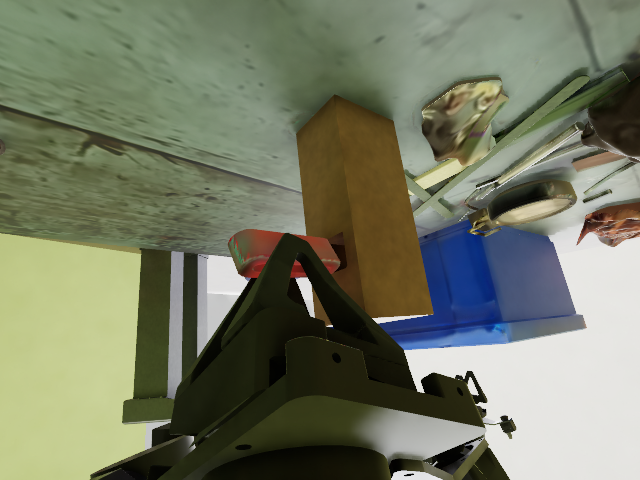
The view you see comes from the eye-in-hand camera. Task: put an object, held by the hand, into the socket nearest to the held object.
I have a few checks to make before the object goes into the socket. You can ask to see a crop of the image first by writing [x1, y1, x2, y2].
[210, 190, 360, 340]
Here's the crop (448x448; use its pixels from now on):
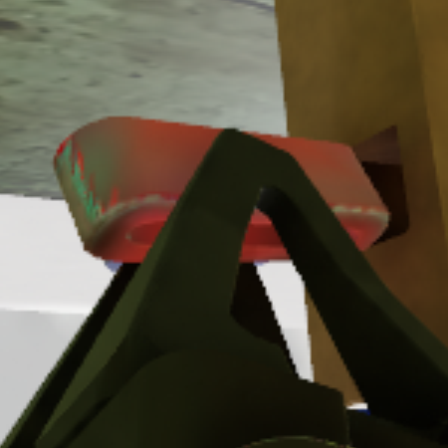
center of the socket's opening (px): (368, 192)
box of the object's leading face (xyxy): [329, 158, 396, 254]
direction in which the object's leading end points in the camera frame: [0.70, 0.08, 0.71]
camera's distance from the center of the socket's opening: 20.0 cm
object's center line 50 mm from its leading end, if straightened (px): (132, 188)
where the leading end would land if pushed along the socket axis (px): (367, 206)
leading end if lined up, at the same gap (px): (362, 191)
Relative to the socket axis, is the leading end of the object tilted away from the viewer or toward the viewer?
away
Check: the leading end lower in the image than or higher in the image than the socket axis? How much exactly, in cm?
lower, 0.28 cm
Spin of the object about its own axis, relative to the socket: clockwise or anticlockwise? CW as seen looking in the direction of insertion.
anticlockwise
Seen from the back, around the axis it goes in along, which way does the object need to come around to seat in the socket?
Clockwise
